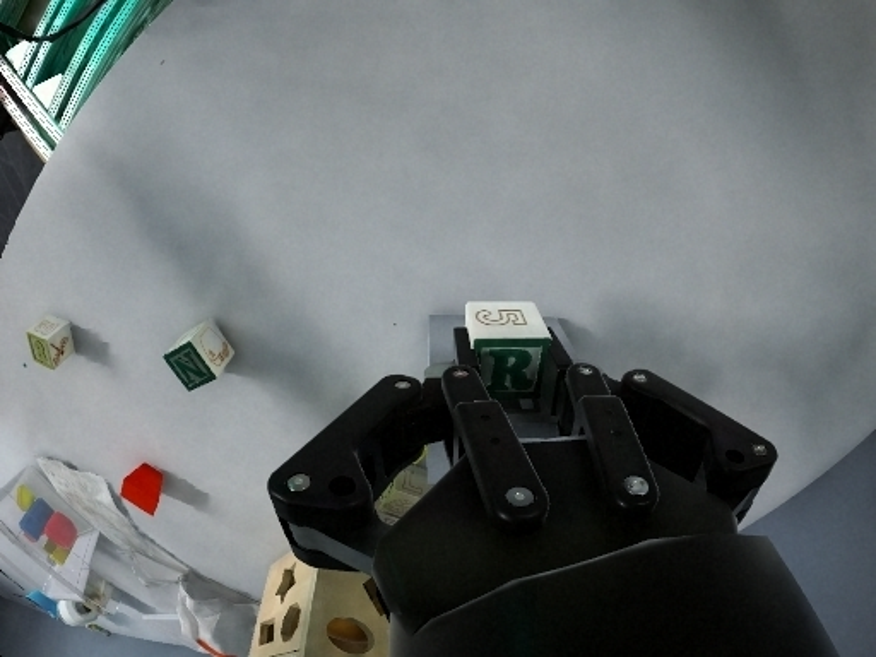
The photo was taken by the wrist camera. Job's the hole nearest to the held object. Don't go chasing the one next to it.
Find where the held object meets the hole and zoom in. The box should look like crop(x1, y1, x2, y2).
crop(430, 290, 610, 470)
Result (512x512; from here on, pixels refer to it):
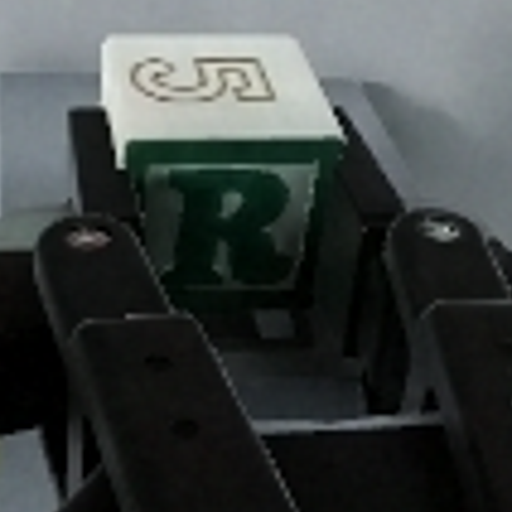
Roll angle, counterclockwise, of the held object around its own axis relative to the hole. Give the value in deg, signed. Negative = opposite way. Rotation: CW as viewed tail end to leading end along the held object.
0
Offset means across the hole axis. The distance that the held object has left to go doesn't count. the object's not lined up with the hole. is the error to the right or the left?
to the right
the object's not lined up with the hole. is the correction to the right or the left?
to the left
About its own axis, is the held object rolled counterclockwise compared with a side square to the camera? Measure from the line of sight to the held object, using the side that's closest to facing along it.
yes
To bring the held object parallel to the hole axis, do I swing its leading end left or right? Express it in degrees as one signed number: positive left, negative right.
1
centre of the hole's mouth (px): (178, 274)
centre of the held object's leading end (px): (199, 252)
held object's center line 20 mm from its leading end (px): (211, 143)
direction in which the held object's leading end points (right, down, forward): [0.00, 0.87, 0.50]
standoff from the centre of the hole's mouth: 3.4 mm
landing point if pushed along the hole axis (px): (197, 270)
